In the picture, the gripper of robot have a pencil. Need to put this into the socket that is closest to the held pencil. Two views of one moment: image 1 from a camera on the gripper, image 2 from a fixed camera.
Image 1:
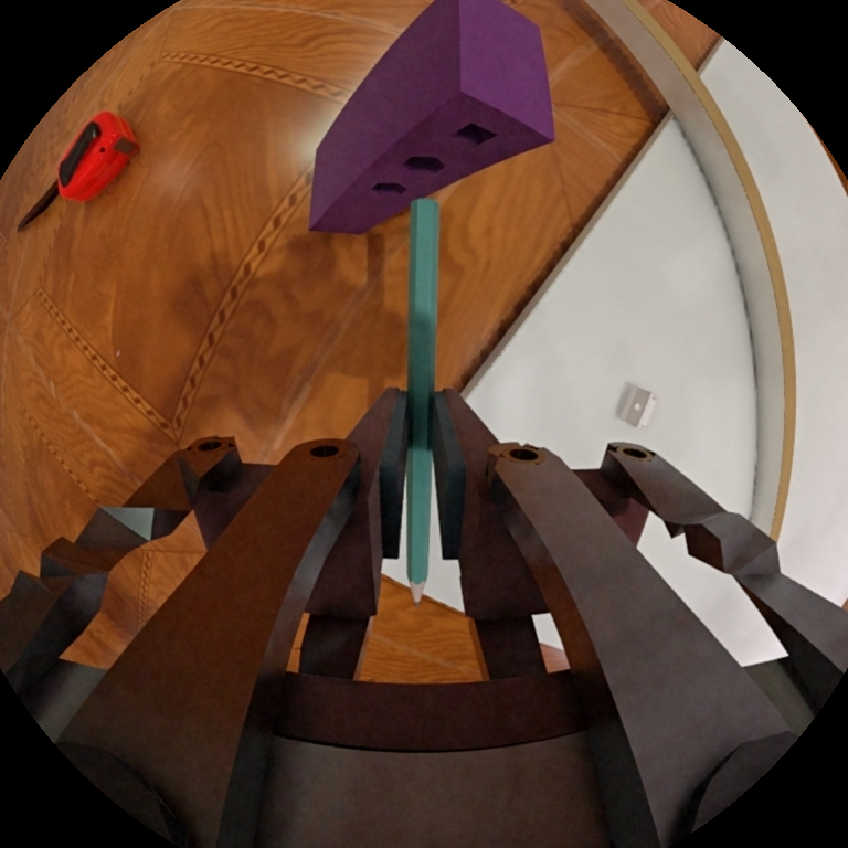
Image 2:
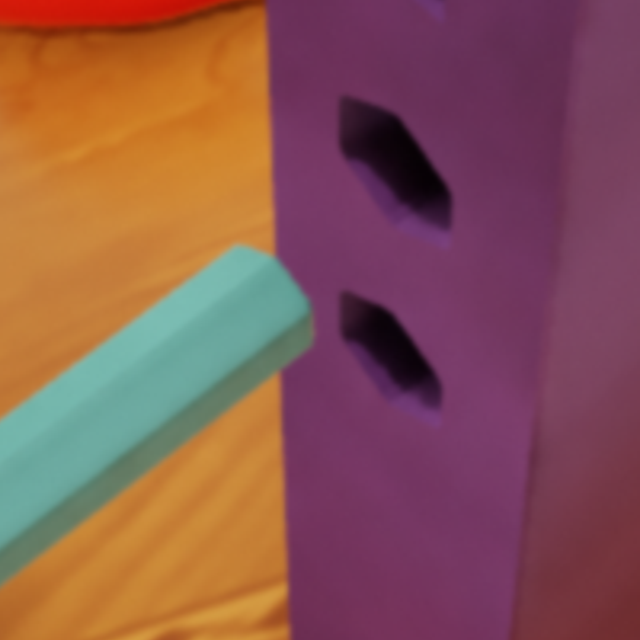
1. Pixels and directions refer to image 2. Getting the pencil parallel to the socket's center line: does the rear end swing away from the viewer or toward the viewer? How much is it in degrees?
0°
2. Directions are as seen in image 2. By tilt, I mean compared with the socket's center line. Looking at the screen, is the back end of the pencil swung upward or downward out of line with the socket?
downward
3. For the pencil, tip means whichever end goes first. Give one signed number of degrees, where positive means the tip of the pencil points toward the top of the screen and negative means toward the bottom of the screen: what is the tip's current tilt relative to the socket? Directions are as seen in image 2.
2
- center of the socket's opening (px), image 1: [423, 165]
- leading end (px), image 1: [425, 201]
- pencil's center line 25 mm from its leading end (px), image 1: [423, 278]
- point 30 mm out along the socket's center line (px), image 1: [420, 252]
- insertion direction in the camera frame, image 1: [0.03, -0.96, -0.29]
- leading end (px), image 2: [279, 291]
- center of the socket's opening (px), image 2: [394, 172]
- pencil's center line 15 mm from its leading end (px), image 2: [115, 415]
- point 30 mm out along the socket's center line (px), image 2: [64, 402]
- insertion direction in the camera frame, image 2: [0.72, -0.56, 0.41]
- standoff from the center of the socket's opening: 13 mm
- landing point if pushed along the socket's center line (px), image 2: [411, 198]
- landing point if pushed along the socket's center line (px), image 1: [426, 168]
